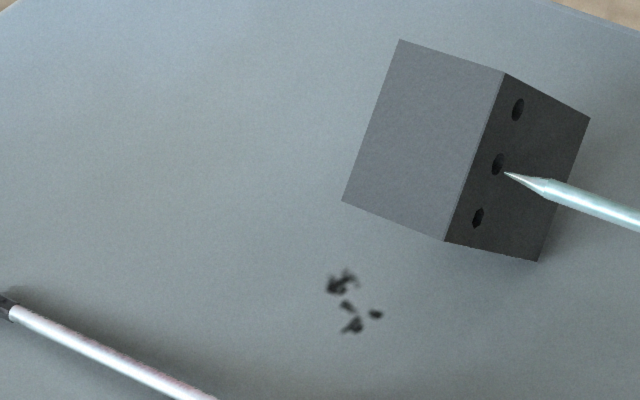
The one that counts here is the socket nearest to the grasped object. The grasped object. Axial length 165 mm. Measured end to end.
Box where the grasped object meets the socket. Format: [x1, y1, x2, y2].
[450, 110, 580, 240]
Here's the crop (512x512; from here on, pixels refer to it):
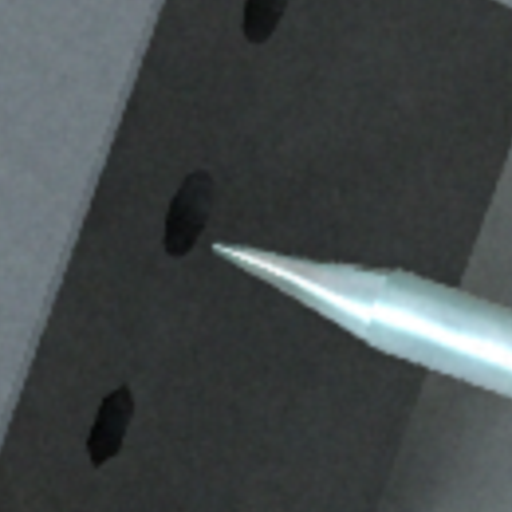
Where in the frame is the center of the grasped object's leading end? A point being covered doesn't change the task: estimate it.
(225, 249)
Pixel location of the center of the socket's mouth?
(188, 213)
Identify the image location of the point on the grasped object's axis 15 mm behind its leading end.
(418, 319)
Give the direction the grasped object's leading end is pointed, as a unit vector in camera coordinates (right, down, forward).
[-0.84, -0.33, 0.44]
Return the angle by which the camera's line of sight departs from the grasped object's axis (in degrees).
71
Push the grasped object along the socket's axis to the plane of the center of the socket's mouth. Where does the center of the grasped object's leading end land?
(183, 234)
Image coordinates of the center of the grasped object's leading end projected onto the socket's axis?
(230, 228)
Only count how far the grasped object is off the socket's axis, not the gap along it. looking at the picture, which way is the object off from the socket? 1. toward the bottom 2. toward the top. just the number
1
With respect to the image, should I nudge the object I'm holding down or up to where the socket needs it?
up
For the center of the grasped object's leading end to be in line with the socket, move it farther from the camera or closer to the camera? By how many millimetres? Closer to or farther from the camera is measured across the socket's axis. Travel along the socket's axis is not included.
0.4 mm closer
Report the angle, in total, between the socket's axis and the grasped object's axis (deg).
5
